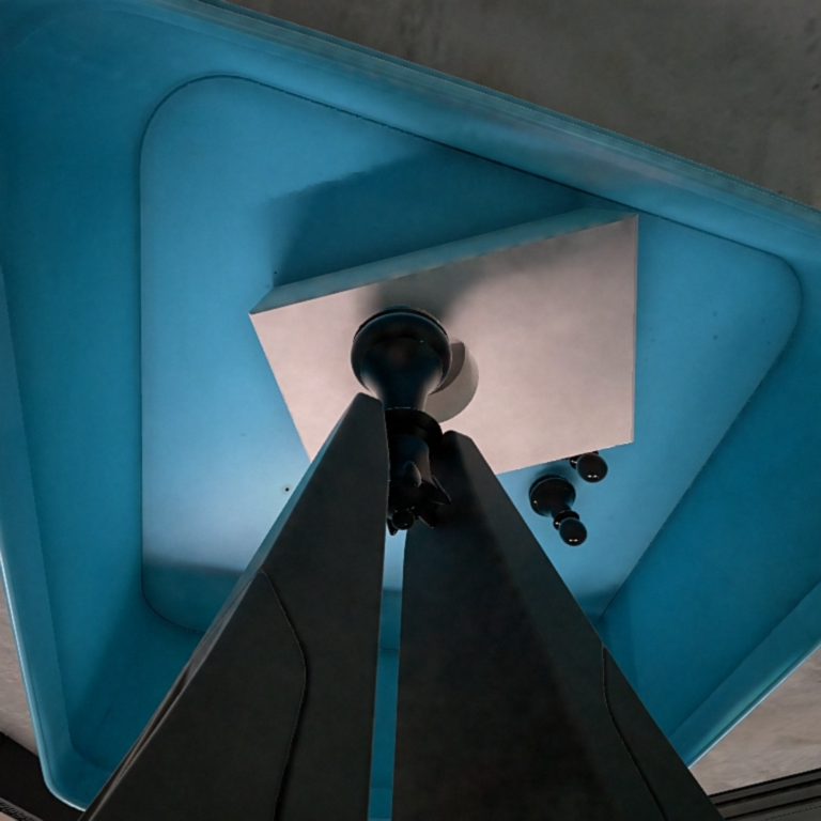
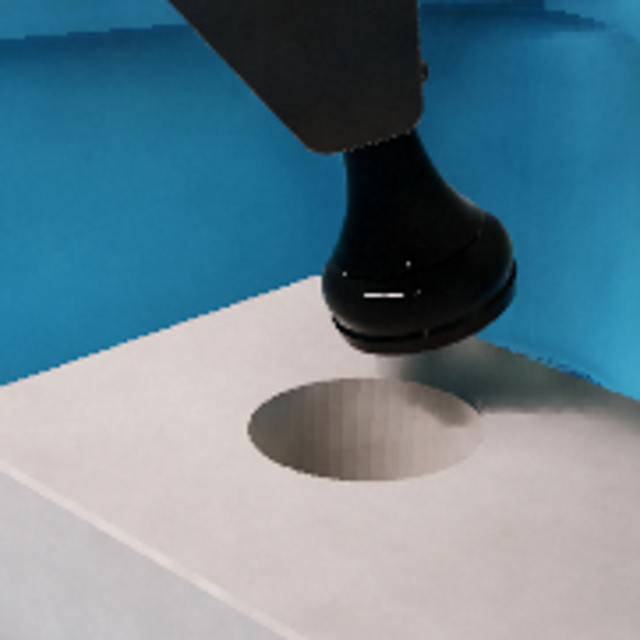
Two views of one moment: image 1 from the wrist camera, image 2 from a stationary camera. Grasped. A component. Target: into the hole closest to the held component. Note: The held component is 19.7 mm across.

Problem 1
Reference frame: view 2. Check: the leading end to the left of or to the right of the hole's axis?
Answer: Right

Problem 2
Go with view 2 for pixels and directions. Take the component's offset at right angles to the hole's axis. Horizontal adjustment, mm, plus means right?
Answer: -6.0 mm

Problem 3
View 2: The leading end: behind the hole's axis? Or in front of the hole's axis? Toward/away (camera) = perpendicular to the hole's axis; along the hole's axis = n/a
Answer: Behind

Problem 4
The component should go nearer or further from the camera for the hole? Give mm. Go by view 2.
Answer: Nearer, 12.0 mm.

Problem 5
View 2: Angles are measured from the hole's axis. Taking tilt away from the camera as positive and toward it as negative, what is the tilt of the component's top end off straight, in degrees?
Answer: -7°

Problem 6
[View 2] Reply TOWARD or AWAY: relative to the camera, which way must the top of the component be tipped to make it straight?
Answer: AWAY
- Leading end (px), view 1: (401, 345)
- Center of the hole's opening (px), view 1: (428, 380)
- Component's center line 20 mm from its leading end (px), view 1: (401, 415)
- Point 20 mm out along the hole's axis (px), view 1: (441, 422)
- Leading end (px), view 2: (427, 307)
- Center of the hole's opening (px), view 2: (365, 427)
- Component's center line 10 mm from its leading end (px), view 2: (402, 223)
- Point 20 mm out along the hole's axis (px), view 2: (368, 237)
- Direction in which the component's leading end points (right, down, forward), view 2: [0.32, 0.79, 0.52]
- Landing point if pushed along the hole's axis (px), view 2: (425, 377)
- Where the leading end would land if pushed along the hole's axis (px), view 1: (398, 333)
